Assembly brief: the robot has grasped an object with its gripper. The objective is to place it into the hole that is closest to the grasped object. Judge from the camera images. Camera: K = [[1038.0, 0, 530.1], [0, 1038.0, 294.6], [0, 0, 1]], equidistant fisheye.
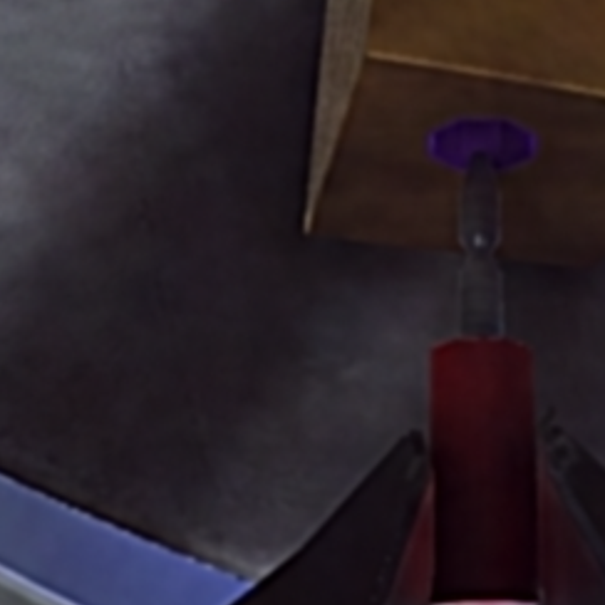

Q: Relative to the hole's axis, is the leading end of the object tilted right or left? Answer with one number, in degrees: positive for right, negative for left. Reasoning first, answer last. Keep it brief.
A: Leading end at (479, 153)
50 mm back along its center line: (482, 480)
If it were straight, that would be at (476, 483)
The difference has a component of 5.9 px right
At about 7.47 px/mm, that's 5.9 / 7.47 = 0.8 mm
Its rear end leans asin(0.8 / 50) = 1° that way, so its leading end points left
Final answer: -1

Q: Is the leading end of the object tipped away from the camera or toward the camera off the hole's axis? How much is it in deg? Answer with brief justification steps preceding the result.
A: If it were straight, the object would be seen about 62° from end-on
It's seen about 59° from end-on
Its rear end leans 62 - 59 = 3° toward the camera, so its leading end points away from the camera
Final answer: Away, 3°

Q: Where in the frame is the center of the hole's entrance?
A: (482, 145)

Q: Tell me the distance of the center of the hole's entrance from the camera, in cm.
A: 16.0 cm

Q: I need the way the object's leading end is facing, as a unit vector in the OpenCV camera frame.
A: [-0.03, -0.92, 0.39]

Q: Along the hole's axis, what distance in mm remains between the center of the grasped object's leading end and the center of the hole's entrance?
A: 2.4 mm

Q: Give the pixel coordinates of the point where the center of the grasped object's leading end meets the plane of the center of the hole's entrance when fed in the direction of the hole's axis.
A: (479, 140)

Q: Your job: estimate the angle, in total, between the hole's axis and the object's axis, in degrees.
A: 3°
